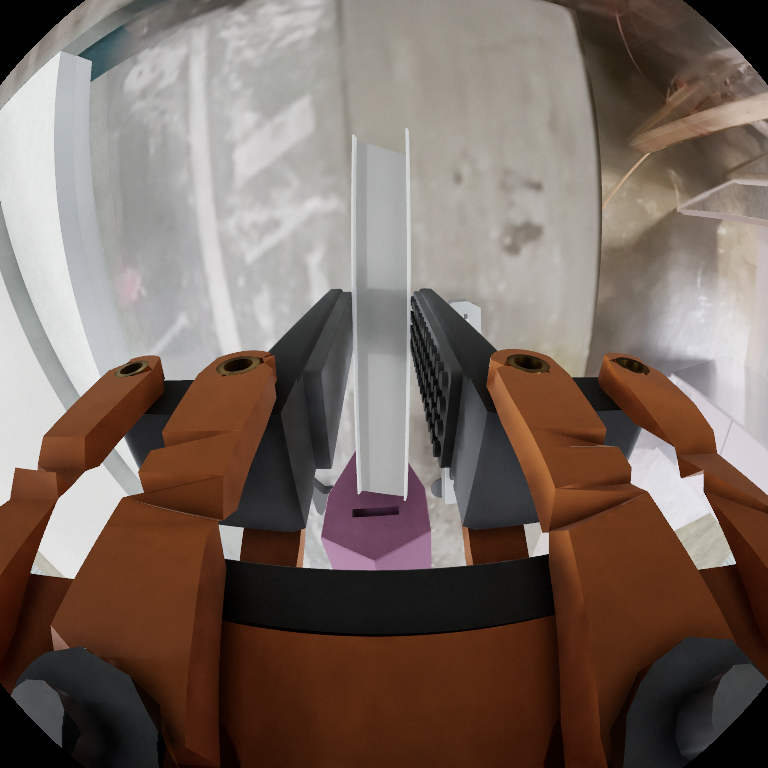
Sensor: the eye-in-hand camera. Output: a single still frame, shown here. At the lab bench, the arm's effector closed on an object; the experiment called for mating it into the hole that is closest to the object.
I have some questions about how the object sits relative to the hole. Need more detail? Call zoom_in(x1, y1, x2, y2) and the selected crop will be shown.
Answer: zoom_in(270, 330, 550, 610)
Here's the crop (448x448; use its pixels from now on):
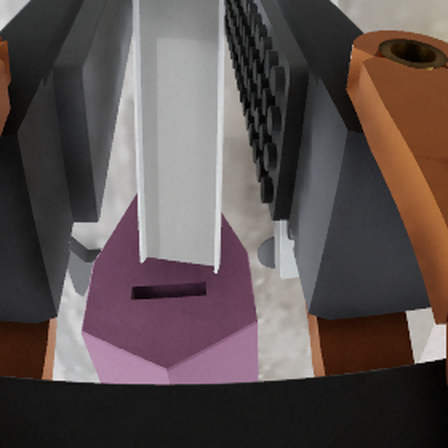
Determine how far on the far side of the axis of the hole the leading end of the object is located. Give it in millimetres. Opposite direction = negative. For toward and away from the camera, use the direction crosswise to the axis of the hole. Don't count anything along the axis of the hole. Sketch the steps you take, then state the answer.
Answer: Leading end at [179, 263], hole at [168, 291]
Gap along the axis ≈ 15.6 mm
Pushed straight in, it lands at [186, 304]
Its miss has a component of 15.5 px toward the camera
Scale that way ≈ 2.68 px/mm
Offset = 15.5 / 2.68 = 5.8 mm
=> -5.8
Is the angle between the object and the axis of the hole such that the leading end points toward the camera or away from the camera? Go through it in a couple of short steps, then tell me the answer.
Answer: If it were straight, the object would be seen about 45° from end-on
It's seen about 56° from end-on
Its rear end leans 56 - 45 = 11° away from the camera, so its leading end points toward the camera
=> toward
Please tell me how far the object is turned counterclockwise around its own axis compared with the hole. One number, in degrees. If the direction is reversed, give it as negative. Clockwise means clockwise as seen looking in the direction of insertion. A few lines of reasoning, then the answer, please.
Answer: Across its leading end, its midline runs from [142, 258] to [218, 268]
Matched to the hole, that would run from [141, 263] to [219, 263]
So it's rolled about 14° clockwise
=> -14
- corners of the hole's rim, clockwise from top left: [131, 286], [205, 281], [206, 295], [130, 299]
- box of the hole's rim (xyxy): [130, 281, 206, 299]
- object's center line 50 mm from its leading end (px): [178, 67]
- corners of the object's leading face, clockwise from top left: [144, 254], [219, 264], [216, 273], [140, 262]
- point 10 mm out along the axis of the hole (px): [163, 266]
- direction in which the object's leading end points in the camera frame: [0.00, 0.96, 0.26]
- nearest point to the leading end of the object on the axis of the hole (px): [161, 251]
